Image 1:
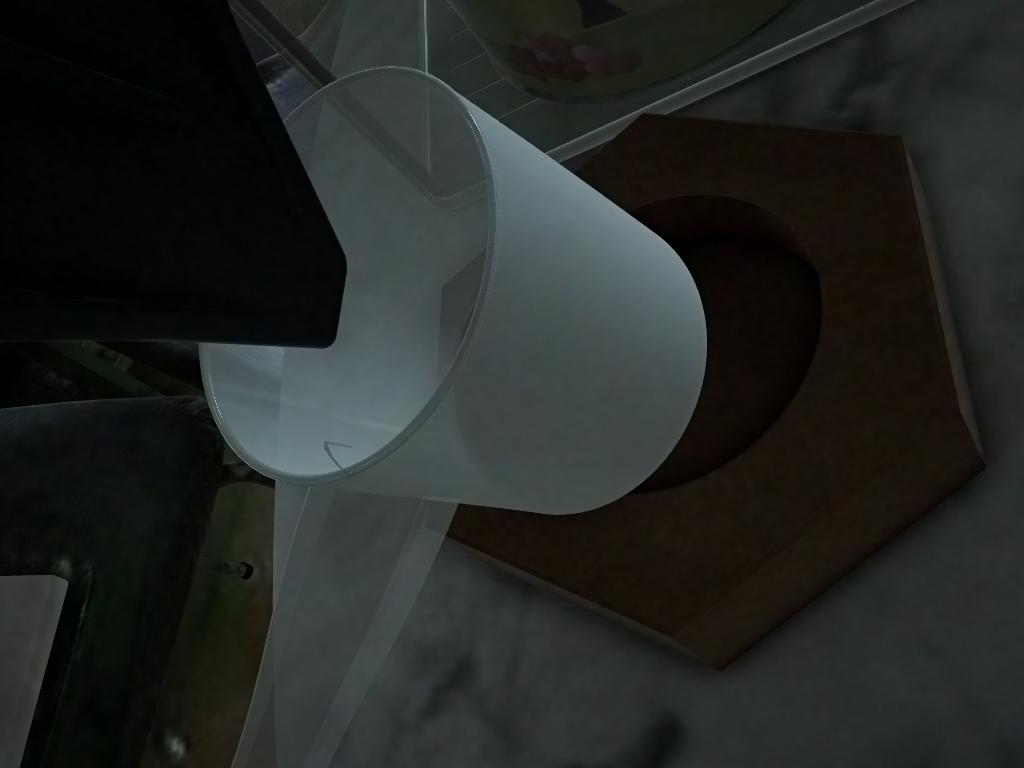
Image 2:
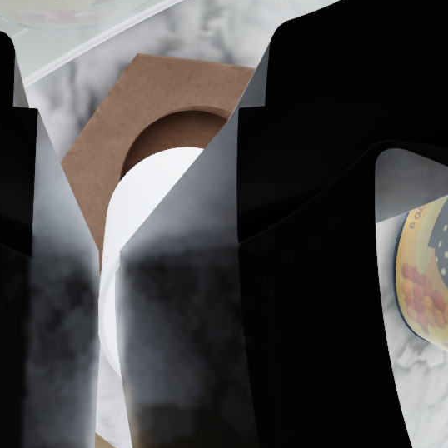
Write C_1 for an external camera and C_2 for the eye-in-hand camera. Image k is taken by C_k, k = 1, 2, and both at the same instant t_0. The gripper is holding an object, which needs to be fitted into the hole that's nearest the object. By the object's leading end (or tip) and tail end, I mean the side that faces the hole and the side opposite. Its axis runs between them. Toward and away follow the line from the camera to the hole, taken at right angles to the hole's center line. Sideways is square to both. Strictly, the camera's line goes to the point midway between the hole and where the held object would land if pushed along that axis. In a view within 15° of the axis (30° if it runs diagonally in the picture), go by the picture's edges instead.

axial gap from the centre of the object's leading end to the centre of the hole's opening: 6.2 mm

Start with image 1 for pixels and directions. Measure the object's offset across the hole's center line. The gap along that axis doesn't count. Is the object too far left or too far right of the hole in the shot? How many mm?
Left, 11.2 mm

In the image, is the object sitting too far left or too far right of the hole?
Left
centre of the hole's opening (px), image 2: x=201, y=187
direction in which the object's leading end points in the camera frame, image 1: [0.59, 0.20, 0.78]
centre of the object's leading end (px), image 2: x=182, y=221
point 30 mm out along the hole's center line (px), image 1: x=557, y=223
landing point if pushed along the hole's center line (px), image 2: x=179, y=218

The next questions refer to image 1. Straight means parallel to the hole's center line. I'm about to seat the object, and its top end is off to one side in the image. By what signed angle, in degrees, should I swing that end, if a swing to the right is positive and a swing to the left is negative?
13°
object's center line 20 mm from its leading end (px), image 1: x=489, y=331

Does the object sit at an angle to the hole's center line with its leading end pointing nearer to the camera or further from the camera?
further
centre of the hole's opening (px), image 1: x=653, y=336
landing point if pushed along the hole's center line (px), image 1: x=593, y=383
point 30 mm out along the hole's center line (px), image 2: x=229, y=194
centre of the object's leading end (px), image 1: x=574, y=364

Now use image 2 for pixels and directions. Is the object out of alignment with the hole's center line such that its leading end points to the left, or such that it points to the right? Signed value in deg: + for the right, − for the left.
0

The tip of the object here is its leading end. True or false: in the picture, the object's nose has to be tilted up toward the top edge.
False

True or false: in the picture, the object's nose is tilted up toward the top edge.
True
